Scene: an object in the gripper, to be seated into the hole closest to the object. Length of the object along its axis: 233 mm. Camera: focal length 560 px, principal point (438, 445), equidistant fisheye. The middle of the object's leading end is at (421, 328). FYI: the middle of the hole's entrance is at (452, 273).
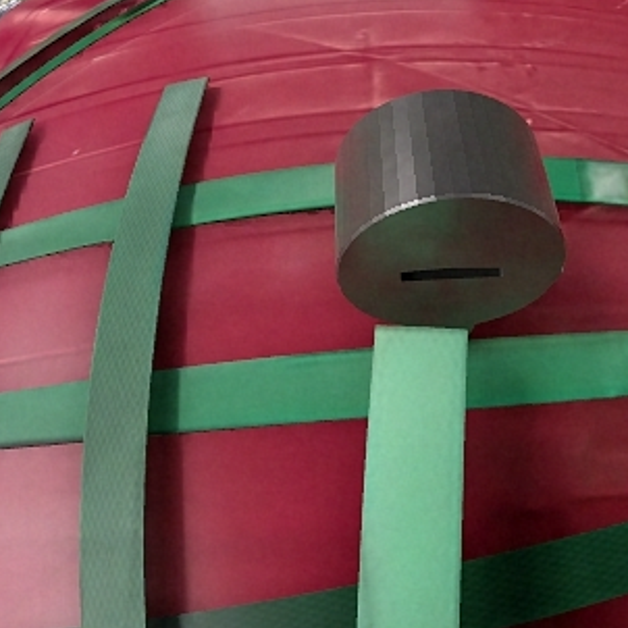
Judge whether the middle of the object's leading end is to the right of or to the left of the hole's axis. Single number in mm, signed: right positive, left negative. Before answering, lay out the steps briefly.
Leading end at (421, 328), hole at (452, 273)
Gap along the axis ≈ 8.9 mm
Pushed straight in, it lands at (417, 285)
Its miss has a component of 36.8 px left
Scale that way ≈ 5.59 px/mm
Offset = 36.8 / 5.59 = 6.6 mm
So: -6.6
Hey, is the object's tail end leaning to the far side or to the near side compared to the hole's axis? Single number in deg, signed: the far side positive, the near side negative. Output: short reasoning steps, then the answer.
Leading end at (421, 328)
30 mm back along its center line: (413, 497)
If it were straight, that would be at (438, 497)
The difference has a component of 1.0 px to the near side
At about 1.3 px/mm, that's 1.0 / 1.3 = 0.8 mm
Its tail end leans asin(0.8 / 30) = 2° that way, so its leading end points to the far side
So: -2
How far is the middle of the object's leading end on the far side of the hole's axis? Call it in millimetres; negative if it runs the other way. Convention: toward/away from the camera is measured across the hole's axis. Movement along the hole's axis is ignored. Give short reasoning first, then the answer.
Leading end at (421, 328), hole at (452, 273)
Gap along the axis ≈ 8.9 mm
Pushed straight in, it lands at (417, 285)
Its miss has a component of 8.2 px to the far side
Scale that way ≈ 3.03 px/mm
Offset = 8.2 / 3.03 = 2.7 mm
So: +2.7
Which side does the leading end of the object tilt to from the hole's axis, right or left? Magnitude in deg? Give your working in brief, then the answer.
Leading end at (421, 328)
30 mm back along its center line: (413, 497)
If it were straight, that would be at (438, 497)
The difference has a component of 24.4 px left
At about 6.39 px/mm, that's 24.4 / 6.39 = 3.8 mm
Its tail end leans asin(3.8 / 30) = 7° that way, so its leading end points right
So: 7° right
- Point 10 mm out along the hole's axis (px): (459, 321)
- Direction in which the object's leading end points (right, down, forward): [0.03, -0.95, 0.30]
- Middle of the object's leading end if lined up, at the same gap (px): (458, 316)
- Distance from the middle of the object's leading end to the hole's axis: 7.1 mm
